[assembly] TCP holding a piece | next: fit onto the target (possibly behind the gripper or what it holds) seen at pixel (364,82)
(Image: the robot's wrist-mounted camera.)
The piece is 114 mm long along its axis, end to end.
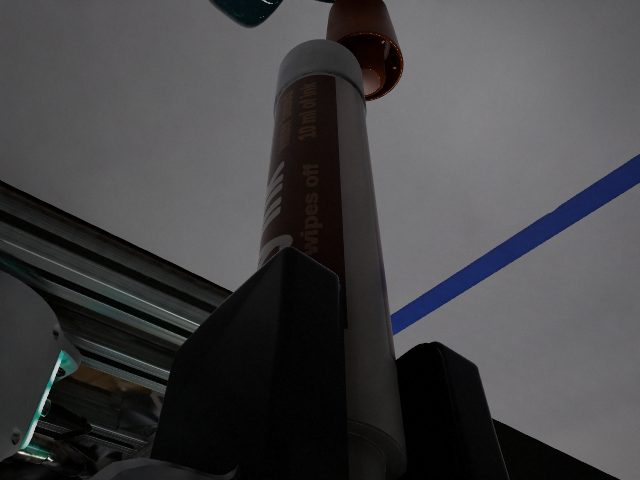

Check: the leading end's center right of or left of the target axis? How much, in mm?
10 mm left
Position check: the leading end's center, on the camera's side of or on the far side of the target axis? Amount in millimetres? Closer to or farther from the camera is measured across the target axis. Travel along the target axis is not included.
3 mm to the camera's side
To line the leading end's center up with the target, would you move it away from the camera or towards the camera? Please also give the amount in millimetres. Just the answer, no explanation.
3 mm away
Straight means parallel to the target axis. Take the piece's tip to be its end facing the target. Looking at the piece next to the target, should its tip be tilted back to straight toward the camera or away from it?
Its tip should be tilted back toward the camera.
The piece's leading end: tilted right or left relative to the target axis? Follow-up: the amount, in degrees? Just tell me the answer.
1 degree left
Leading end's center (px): [319, 79]
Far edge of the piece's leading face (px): [322, 118]
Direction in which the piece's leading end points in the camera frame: [0.00, -0.61, 0.79]
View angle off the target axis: 33 degrees
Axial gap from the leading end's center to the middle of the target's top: 3 mm
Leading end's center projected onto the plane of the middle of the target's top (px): [319, 71]
